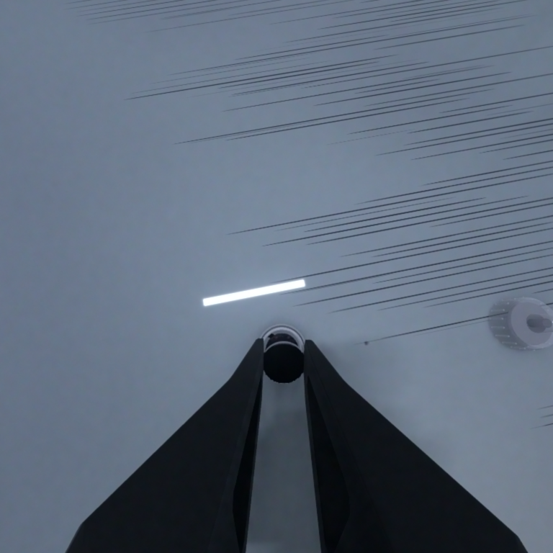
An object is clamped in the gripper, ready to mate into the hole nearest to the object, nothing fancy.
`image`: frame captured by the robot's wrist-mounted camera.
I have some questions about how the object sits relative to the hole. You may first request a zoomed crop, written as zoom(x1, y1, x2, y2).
zoom(230, 290, 330, 390)
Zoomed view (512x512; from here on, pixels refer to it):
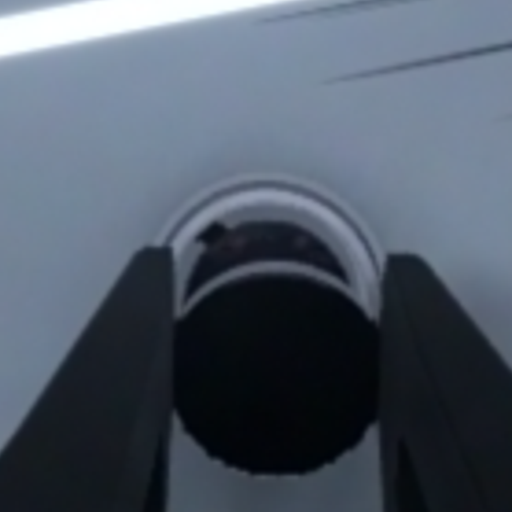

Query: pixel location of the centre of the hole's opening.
[266, 306]

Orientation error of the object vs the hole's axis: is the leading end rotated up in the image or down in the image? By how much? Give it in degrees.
Hard to tell from this view: probably between 26° up and 4° down. A closer look or another angle would help.

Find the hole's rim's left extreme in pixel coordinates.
[166, 306]

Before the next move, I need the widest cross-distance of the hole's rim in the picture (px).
208 px

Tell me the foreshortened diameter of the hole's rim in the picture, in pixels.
198 px

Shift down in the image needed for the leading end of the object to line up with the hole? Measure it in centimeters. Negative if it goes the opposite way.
-0.19

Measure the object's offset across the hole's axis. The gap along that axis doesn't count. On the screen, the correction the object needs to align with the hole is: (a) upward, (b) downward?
(a) upward

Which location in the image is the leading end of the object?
[275, 359]

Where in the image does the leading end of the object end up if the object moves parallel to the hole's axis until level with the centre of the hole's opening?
[270, 324]

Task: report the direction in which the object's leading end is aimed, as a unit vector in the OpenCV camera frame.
[0.01, -0.16, 0.99]

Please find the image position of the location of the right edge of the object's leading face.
[384, 360]

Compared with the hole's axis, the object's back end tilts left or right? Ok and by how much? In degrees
Unclear from this view: somewhere between 8° left and 23° right. I'd look again from closer, or from another side.

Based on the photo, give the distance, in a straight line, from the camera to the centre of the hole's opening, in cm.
14.0 cm
